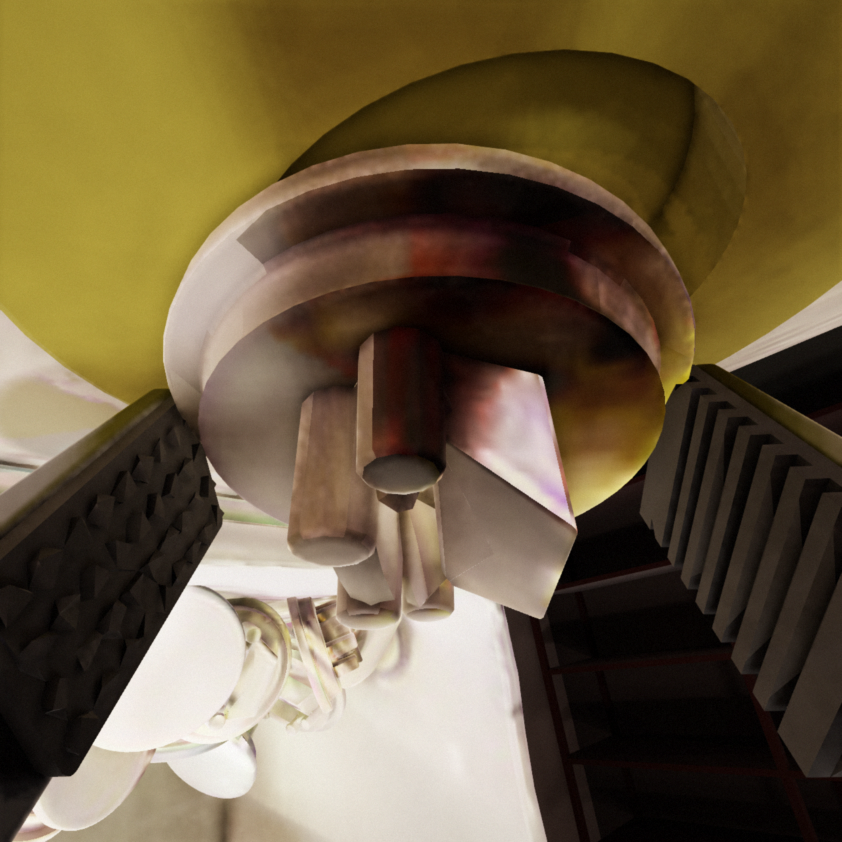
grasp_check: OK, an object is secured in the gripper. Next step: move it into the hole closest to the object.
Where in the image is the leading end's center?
(428, 389)
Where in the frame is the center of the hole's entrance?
(485, 304)
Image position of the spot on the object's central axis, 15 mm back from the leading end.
(432, 480)
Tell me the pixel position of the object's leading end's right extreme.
(679, 349)
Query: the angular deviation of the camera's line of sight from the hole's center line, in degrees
55 degrees
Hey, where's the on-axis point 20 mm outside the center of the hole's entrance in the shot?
(515, 421)
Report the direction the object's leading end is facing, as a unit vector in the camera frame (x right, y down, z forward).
[-0.02, -0.79, 0.61]
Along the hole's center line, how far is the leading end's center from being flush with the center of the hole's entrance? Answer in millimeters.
13 mm
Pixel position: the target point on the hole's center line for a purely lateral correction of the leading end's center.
(504, 377)
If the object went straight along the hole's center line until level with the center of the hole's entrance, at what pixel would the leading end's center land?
(415, 315)
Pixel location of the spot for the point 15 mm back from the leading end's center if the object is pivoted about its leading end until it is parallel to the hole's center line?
(446, 490)
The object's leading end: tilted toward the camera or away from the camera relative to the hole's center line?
away
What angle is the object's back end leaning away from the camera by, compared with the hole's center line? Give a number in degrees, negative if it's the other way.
-15
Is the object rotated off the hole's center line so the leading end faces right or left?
right
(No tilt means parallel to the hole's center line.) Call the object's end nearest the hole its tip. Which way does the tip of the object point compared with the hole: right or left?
Right
